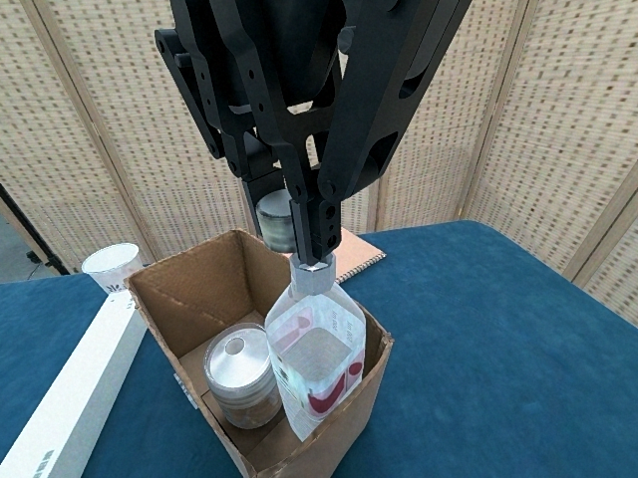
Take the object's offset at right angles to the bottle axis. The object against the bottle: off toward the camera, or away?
away
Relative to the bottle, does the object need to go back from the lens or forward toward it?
Forward toward the lens, 6.2 mm.
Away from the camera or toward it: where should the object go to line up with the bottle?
Toward it
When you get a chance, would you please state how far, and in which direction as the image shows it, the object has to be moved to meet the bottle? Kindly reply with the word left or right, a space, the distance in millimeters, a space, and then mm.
right 10.0 mm
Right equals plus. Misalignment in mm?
-10.0 mm
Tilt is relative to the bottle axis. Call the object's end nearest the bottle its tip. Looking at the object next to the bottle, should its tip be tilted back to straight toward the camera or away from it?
Its tip should be tilted back toward the camera.
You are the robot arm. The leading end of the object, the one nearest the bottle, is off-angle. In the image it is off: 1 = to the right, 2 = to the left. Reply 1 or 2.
1
